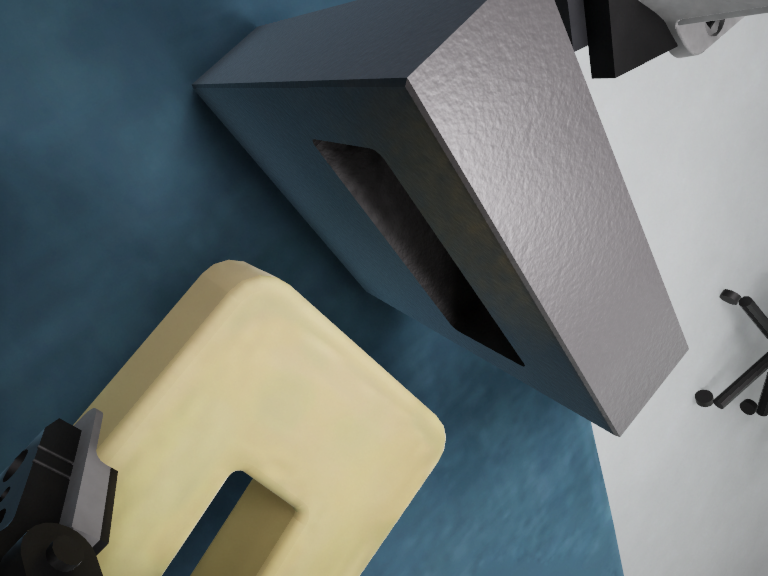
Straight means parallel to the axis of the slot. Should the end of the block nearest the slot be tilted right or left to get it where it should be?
right
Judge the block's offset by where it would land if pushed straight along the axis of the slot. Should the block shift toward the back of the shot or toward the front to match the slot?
Toward the front
